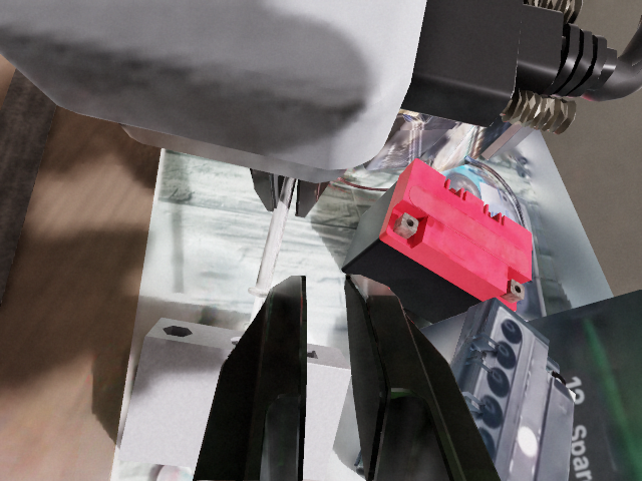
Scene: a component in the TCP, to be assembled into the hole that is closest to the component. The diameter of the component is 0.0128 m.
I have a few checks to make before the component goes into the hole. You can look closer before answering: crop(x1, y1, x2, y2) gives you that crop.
crop(160, 240, 320, 400)
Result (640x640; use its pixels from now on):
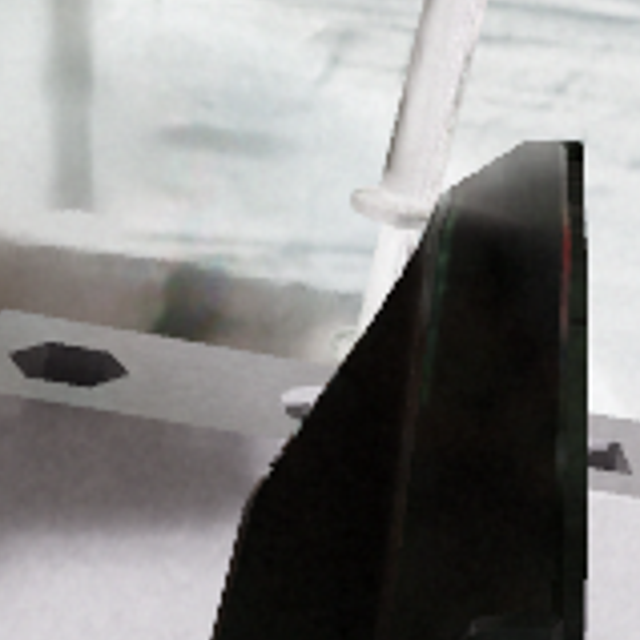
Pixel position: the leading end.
(369, 355)
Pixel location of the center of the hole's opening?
(337, 409)
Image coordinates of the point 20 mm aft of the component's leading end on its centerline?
(409, 191)
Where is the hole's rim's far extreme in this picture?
(343, 389)
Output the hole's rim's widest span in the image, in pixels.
117
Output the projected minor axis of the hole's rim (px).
44
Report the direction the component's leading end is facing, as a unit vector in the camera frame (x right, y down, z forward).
[-0.24, 0.97, 0.07]
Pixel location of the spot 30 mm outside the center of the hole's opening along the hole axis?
(394, 168)
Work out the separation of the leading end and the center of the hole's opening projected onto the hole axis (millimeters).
8.4
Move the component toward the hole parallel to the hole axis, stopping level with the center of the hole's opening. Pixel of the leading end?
(353, 423)
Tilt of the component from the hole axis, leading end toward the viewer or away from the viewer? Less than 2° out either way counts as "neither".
neither
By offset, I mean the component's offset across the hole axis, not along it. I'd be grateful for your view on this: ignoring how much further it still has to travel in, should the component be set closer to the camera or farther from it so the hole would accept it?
farther
